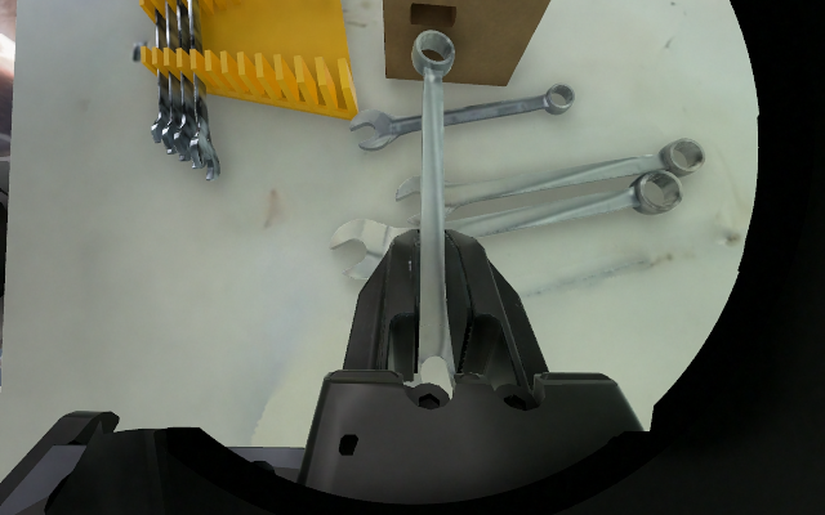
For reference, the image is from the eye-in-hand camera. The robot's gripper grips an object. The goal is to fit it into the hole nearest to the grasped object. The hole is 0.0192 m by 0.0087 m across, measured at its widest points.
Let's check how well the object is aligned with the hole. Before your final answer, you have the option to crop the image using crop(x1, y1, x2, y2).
crop(330, 0, 550, 220)
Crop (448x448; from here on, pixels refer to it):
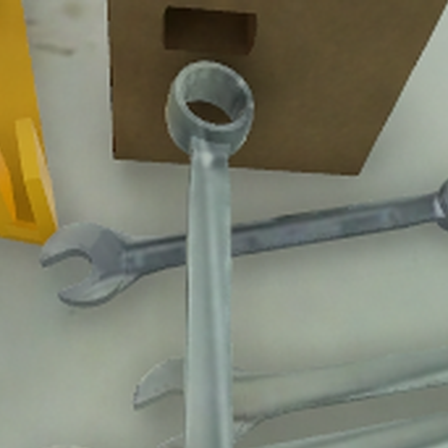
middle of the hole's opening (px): (208, 32)
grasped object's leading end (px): (209, 76)
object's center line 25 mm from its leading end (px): (208, 178)
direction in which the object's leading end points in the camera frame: [0.02, -0.98, 0.20]
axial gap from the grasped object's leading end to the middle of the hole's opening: 4 mm
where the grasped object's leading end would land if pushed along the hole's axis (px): (210, 60)
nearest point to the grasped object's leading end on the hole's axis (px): (208, 48)

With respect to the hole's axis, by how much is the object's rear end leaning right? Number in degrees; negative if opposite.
0

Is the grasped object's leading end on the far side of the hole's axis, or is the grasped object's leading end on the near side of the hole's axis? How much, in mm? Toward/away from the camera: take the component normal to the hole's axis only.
6 mm to the far side

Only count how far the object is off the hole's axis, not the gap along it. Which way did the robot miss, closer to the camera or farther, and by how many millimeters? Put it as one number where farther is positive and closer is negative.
+6 mm

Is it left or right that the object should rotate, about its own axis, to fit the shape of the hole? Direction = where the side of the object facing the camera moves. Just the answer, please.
left

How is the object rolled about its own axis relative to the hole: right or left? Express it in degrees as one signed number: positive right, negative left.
8

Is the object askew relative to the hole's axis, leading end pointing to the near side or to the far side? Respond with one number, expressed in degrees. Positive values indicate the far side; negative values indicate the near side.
2

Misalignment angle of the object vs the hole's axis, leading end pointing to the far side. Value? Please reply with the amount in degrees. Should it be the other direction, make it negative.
2
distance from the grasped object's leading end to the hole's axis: 6 mm
